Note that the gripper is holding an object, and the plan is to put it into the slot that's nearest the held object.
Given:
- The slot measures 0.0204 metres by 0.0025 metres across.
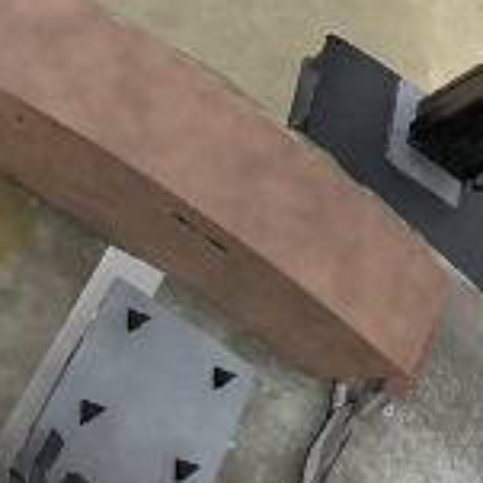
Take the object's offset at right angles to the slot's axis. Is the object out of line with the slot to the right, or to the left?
left
